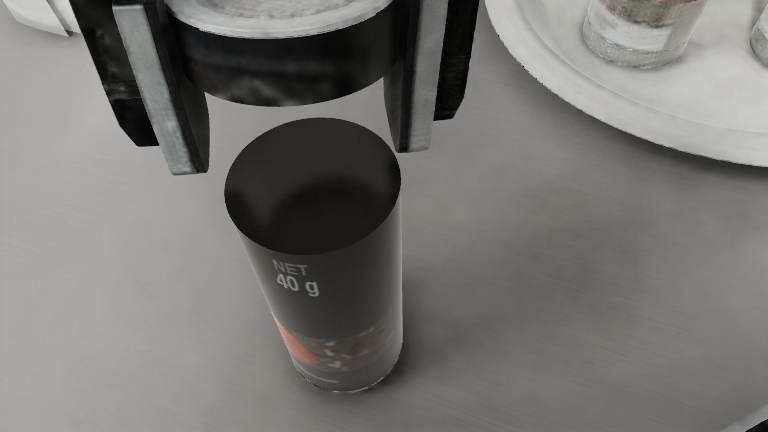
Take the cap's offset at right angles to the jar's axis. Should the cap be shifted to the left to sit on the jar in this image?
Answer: Yes
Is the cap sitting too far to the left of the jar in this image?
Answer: No
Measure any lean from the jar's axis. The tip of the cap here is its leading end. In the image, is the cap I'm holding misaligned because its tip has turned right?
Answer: No
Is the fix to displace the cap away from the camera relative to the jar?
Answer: No
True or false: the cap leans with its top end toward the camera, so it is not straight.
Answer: False
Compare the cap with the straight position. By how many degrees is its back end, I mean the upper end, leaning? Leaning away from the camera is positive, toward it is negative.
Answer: +10°
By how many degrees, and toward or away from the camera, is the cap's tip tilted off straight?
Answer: 10 degrees, toward the camera.
